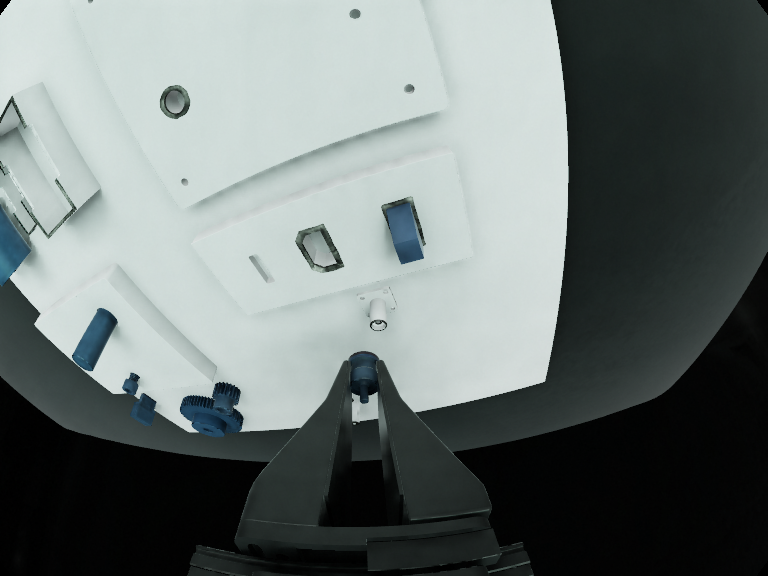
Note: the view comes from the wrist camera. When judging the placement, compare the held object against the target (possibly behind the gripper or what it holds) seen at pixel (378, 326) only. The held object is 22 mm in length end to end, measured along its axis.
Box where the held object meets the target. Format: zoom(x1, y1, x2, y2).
zoom(320, 300, 450, 430)
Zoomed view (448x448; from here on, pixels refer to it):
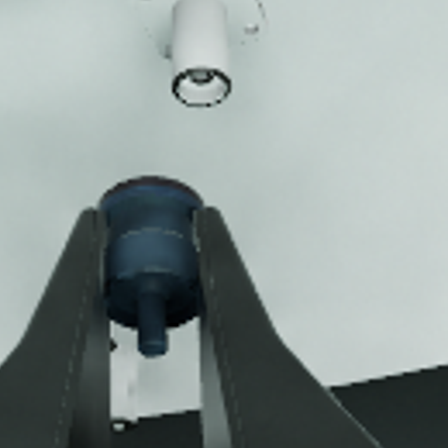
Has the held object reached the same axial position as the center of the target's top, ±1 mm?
no
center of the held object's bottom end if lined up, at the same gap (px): (205, 207)
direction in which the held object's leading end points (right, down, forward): [-0.05, -0.59, 0.81]
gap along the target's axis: 20 mm
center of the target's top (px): (201, 89)
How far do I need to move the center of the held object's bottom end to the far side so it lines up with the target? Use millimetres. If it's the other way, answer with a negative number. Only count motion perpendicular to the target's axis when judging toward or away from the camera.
-1
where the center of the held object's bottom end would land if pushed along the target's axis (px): (151, 93)
